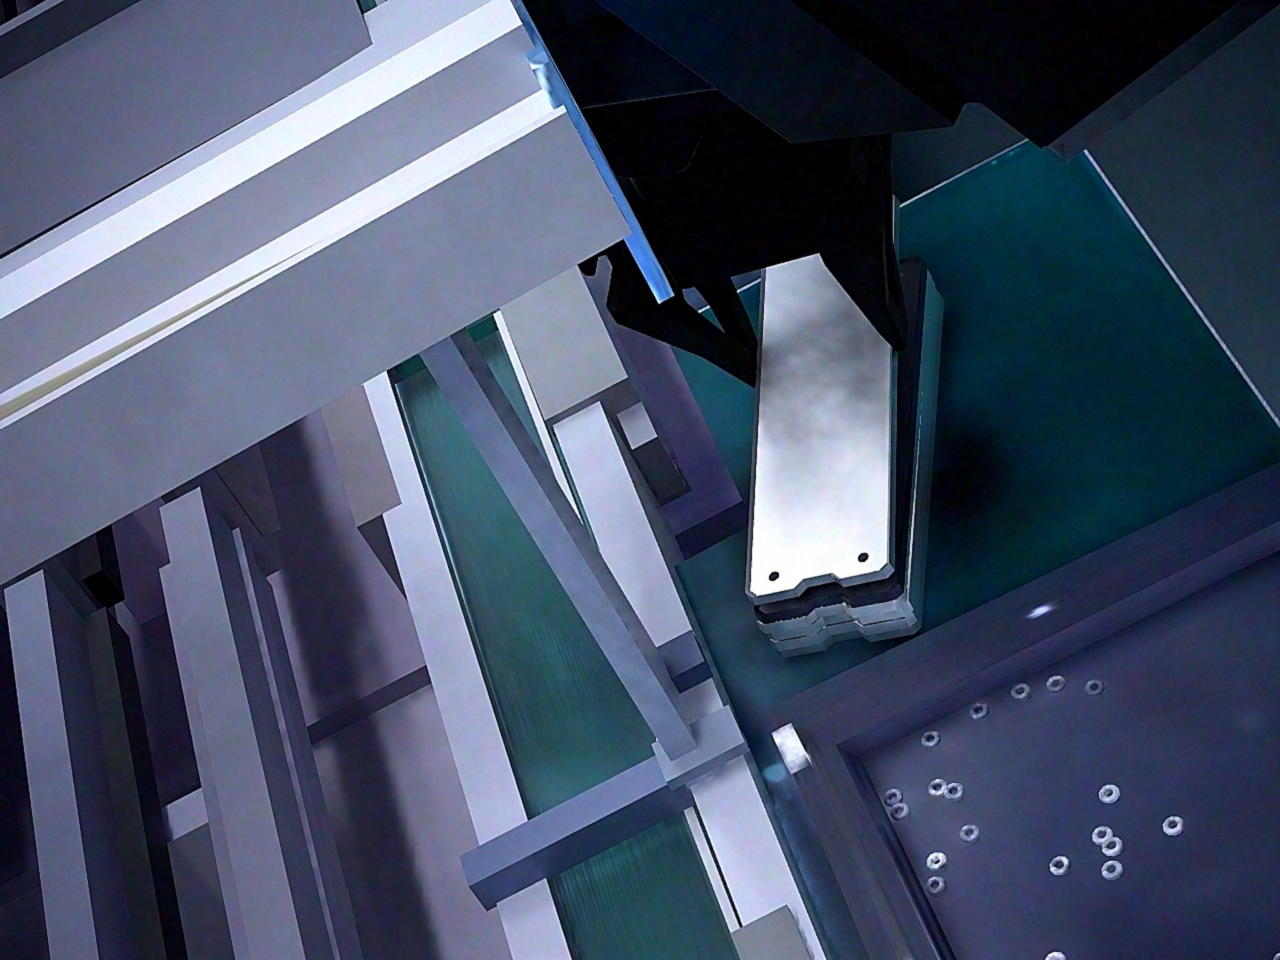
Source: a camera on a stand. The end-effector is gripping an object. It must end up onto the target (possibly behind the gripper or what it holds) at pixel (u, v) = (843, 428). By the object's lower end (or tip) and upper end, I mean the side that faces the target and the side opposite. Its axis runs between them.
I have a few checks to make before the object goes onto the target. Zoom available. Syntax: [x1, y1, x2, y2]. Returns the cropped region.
[480, 90, 1230, 840]
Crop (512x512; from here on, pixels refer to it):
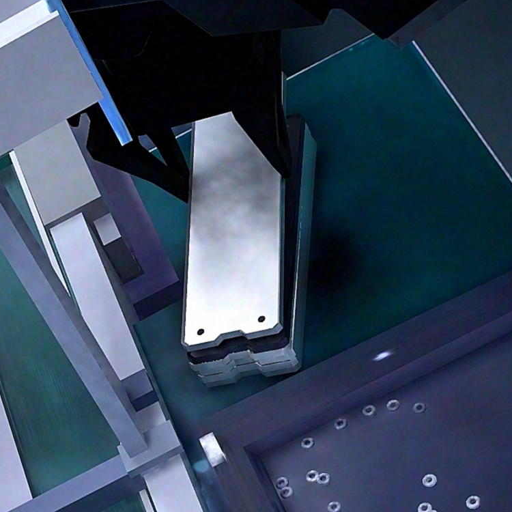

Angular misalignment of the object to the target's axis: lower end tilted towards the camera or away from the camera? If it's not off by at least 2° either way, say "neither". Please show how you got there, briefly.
If it were straight, the object would be seen about 50° from end-on
It's seen about 44° from end-on
Its upper end leans 50 - 44 = 6° towards the camera, so its lower end points away from the camera
=> Away

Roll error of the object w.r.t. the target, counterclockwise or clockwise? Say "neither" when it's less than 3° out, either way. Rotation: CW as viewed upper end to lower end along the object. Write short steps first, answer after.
Across its lower end, its midline runs from (190, 218) to (284, 196)
Matched to the target, that would run from (190, 218) to (284, 196)
So it's rolled about 0°
=> neither

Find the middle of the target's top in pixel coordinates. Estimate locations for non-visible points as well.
(247, 231)

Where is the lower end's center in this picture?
(237, 207)

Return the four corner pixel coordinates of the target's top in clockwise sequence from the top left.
(213, 133), (304, 112), (287, 342), (186, 361)

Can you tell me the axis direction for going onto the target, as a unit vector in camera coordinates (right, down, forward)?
[0.39, 0.67, 0.64]

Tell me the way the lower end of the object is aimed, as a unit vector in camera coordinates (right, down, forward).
[0.43, 0.55, 0.71]

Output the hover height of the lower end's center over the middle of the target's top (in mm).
17.9 mm

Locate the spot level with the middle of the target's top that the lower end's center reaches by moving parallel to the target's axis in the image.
(249, 231)

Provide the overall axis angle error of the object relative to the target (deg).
8°
